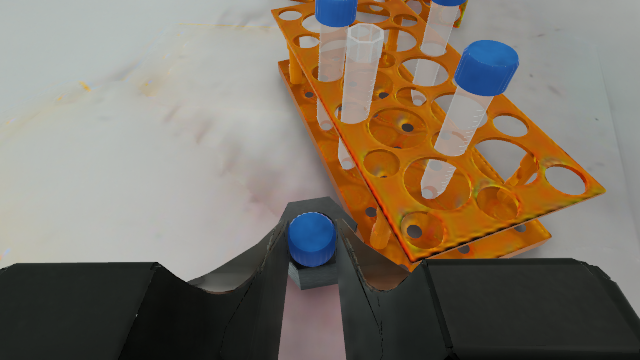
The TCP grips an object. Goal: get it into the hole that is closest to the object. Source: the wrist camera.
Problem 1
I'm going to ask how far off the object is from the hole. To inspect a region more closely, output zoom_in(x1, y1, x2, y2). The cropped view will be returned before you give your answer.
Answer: zoom_in(230, 150, 400, 320)
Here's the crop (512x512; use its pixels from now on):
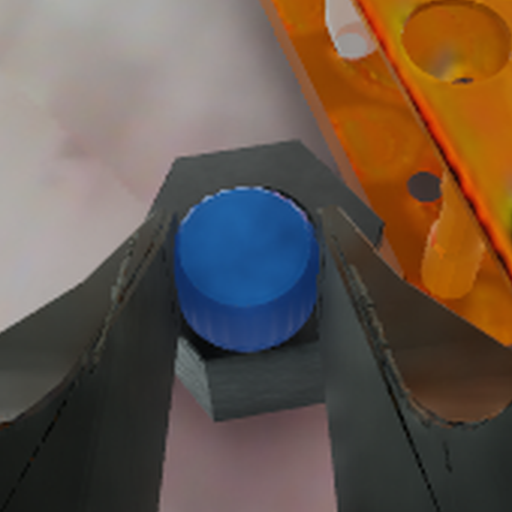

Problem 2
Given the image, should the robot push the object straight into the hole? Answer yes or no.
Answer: No. Move the object 1.7 mm right and 14.8 mm away from the camera. Then push it straight in.
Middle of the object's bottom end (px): (247, 283)
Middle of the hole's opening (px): (255, 241)
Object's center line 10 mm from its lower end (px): (245, 253)
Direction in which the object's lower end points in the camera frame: [0.01, 0.59, 0.80]
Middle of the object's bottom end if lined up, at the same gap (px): (252, 198)
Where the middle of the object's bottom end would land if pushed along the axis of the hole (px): (250, 323)
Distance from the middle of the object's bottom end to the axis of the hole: 14.9 mm
